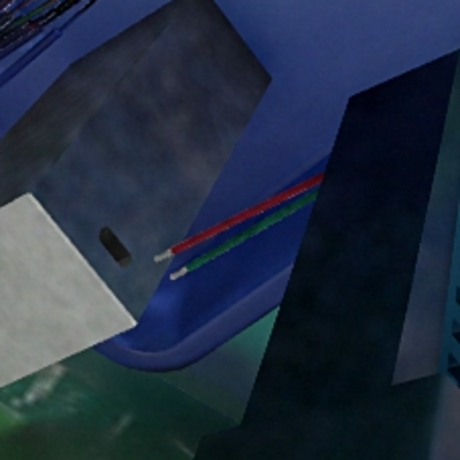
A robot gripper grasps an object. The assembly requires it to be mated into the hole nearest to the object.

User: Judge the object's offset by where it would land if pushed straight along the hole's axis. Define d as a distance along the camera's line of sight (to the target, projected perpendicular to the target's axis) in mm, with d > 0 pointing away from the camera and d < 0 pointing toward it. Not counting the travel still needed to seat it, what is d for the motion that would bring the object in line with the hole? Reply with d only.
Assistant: 1.9

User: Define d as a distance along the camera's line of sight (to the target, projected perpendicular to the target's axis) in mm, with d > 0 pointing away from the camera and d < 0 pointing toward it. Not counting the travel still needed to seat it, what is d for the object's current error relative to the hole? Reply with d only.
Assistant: -1.9

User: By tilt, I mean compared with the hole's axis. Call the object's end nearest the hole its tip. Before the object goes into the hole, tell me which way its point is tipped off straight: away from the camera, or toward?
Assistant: Toward

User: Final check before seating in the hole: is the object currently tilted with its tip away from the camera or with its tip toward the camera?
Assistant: It is tilted with its tip 3.4° toward the camera.

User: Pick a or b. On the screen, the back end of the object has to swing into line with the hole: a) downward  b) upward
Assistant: a

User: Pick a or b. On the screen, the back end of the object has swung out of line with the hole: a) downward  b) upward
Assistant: b

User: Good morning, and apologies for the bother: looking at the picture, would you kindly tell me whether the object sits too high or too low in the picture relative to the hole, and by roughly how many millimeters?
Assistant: Too low, by 5.8 mm

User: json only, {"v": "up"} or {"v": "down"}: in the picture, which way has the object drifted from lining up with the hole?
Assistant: {"v": "down"}

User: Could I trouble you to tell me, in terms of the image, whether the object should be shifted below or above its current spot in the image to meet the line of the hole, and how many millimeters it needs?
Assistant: Above, 5.8 mm
